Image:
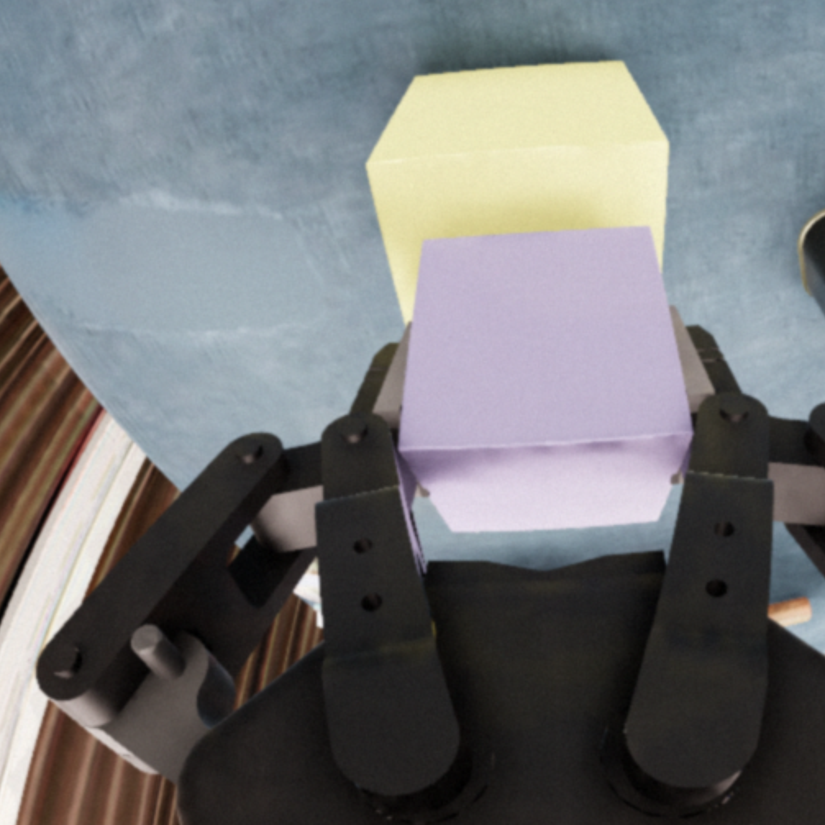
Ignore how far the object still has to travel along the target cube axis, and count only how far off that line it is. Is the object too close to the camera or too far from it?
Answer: Too far
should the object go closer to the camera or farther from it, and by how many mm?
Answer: closer to the camera, 3 mm
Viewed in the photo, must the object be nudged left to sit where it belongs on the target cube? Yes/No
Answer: Yes
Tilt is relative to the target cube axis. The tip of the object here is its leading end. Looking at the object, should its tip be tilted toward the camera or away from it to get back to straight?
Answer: away
